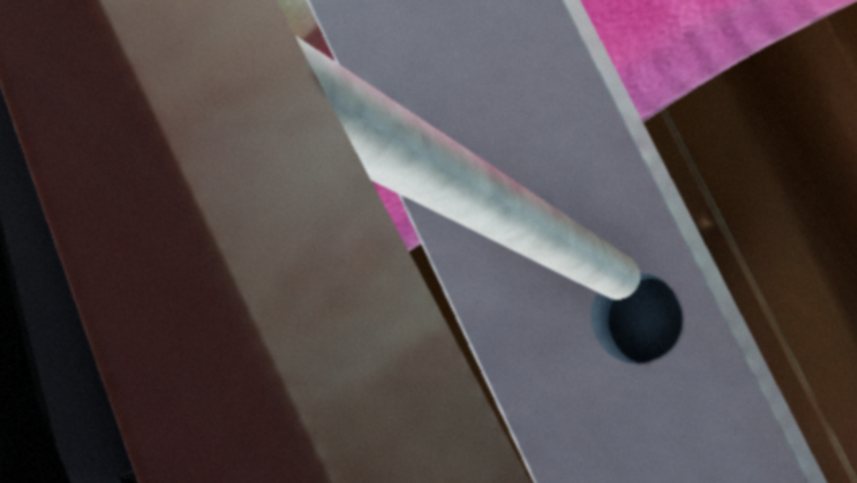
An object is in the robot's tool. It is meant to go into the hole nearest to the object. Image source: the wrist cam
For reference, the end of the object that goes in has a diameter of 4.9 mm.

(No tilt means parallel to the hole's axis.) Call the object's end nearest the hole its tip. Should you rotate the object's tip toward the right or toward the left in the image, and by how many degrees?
Toward the left, 9°
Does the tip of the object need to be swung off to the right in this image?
No.
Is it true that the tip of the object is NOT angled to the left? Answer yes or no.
yes
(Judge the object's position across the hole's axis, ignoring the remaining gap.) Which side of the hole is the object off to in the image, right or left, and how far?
Right, 2.4 mm
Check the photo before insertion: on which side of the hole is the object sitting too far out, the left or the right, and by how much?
The right, 2.4 mm
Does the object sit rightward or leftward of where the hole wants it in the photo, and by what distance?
Rightward, 2.4 mm
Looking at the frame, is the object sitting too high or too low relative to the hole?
Too high
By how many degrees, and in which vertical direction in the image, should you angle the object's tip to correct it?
7° up
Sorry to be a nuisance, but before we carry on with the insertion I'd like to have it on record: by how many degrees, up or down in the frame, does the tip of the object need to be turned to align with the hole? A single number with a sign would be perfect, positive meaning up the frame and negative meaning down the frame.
+7°
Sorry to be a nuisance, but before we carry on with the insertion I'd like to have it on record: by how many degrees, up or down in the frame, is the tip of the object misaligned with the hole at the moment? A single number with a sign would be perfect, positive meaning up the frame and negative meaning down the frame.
-7°
